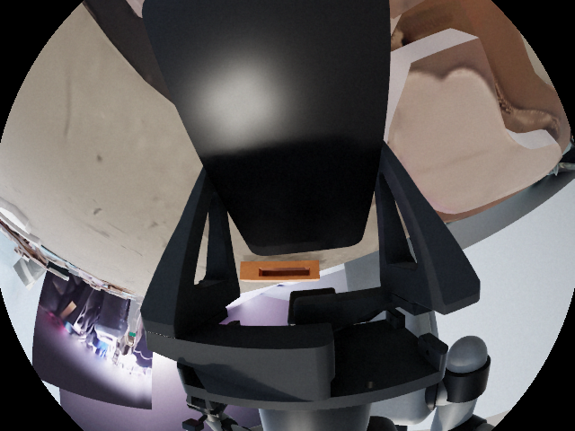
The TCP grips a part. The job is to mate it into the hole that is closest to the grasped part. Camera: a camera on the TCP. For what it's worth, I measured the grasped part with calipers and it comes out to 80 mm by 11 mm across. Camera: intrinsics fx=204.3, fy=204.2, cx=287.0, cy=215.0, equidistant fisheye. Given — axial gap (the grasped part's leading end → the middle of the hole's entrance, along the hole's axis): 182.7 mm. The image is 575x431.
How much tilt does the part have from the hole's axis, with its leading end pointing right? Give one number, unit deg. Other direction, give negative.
+5

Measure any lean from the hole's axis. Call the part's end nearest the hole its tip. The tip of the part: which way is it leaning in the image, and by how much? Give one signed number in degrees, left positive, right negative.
-5°

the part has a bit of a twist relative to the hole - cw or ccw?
ccw

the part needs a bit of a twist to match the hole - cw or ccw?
cw

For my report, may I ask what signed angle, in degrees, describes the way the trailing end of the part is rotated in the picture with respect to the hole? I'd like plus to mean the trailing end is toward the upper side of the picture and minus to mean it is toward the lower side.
+15°

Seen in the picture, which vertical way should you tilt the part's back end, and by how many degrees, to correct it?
Down, 15°

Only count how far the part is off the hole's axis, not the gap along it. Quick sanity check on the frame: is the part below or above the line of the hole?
Below

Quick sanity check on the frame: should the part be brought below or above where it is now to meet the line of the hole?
Above

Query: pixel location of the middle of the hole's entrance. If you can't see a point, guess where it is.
(284, 271)

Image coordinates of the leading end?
(306, 245)

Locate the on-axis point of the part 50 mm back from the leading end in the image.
(299, 199)

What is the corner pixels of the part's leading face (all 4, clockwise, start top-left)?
(261, 244), (351, 233), (354, 246), (260, 256)

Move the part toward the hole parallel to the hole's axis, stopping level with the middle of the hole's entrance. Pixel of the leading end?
(303, 275)
